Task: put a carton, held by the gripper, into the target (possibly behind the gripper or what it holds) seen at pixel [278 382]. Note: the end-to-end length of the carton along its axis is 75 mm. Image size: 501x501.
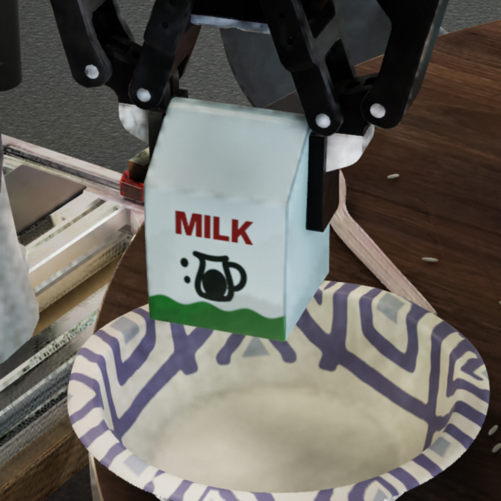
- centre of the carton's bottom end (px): [240, 297]
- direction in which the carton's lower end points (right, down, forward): [0.00, 0.87, 0.49]
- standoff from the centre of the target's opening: 27 mm
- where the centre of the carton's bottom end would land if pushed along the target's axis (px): [241, 361]
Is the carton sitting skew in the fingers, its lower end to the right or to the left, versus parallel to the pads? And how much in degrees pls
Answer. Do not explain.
0°
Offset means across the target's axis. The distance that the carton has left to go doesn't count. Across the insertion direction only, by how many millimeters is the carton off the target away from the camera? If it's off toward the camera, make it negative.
+14 mm
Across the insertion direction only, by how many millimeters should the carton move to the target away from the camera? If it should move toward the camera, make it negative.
-14 mm
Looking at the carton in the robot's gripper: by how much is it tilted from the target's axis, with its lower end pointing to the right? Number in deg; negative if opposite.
0
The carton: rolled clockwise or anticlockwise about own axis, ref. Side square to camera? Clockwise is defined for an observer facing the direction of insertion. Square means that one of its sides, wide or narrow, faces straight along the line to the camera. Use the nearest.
clockwise
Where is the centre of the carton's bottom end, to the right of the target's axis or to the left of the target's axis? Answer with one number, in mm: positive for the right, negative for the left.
-13
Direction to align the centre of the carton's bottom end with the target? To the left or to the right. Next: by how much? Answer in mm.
right, 13 mm
